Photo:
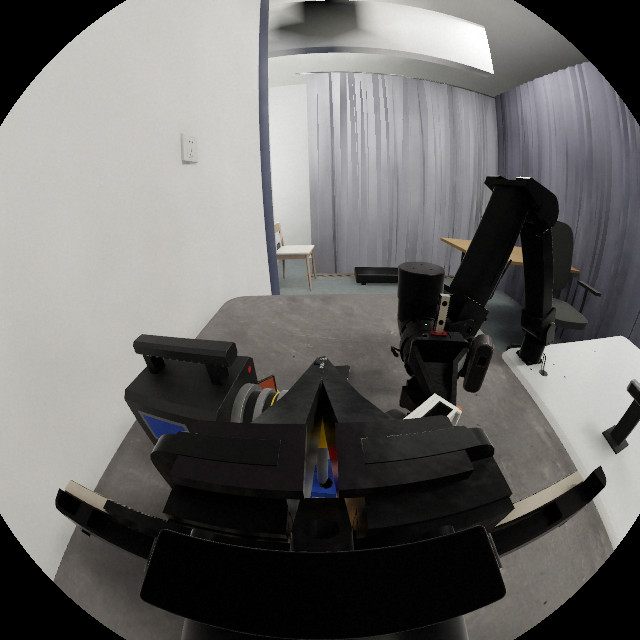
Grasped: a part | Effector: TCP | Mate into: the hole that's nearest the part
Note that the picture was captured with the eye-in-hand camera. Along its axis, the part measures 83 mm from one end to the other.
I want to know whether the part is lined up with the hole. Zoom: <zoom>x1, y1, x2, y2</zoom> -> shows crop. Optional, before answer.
<zoom>260, 420, 360, 520</zoom>
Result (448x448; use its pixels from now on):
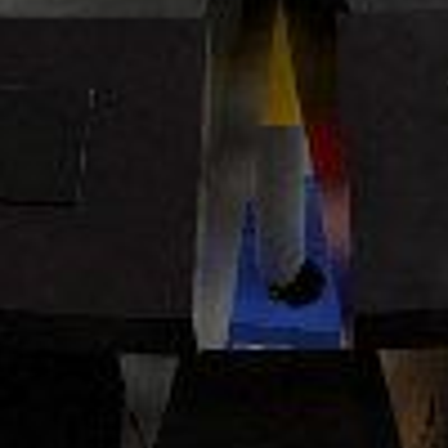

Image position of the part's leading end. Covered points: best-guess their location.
[280, 276]

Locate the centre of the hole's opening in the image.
[296, 282]

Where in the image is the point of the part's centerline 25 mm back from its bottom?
[278, 193]

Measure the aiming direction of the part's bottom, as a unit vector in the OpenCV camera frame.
[0.02, 0.90, 0.43]

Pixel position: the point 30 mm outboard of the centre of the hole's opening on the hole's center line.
[293, 189]

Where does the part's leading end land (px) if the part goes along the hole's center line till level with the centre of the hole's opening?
[280, 278]

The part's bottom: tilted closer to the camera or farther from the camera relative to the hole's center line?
Closer

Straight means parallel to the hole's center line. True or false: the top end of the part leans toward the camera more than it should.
False

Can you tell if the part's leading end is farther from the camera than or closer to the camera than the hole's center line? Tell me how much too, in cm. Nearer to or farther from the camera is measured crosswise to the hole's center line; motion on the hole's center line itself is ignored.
0.08 cm farther
